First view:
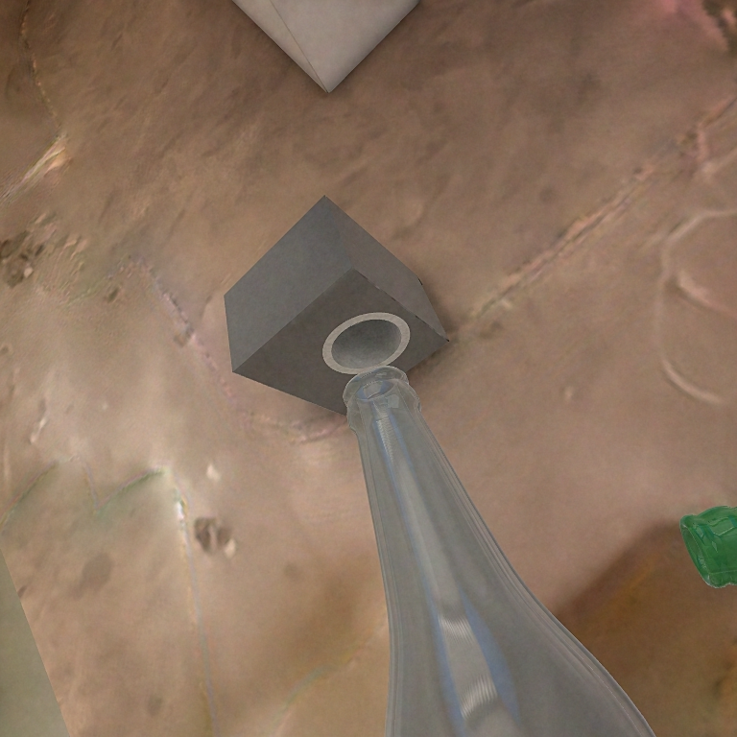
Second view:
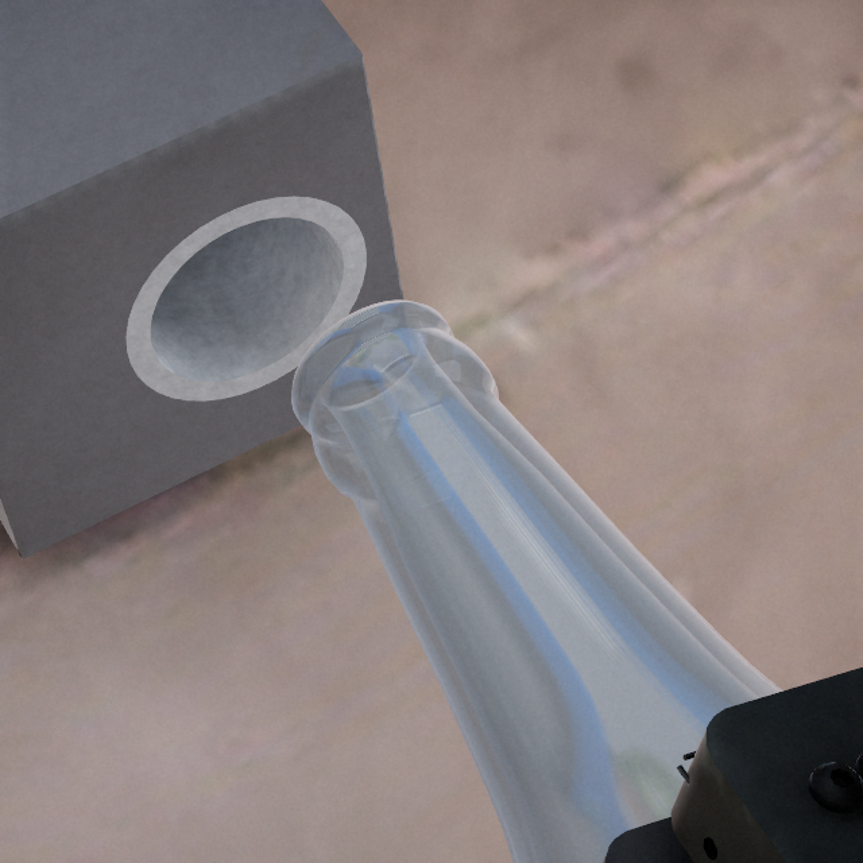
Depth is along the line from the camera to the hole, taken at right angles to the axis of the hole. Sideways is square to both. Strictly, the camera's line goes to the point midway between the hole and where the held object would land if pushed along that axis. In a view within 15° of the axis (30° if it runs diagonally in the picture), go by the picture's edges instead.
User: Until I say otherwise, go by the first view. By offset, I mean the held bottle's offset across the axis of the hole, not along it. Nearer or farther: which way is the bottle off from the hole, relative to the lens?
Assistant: Nearer

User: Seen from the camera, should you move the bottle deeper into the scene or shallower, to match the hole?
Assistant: Deeper

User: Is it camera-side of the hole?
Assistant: Yes.

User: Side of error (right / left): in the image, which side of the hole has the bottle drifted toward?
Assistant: Left

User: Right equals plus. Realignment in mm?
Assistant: 2.8 mm

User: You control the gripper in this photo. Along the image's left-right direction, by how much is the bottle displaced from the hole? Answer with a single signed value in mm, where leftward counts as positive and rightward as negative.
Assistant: +2.8 mm

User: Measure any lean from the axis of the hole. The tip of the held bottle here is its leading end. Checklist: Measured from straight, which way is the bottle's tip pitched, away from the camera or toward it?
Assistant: The tip is pitched 3° toward the camera.

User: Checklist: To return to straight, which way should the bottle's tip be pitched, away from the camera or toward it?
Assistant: The tip should be pitched 3° away from the camera.
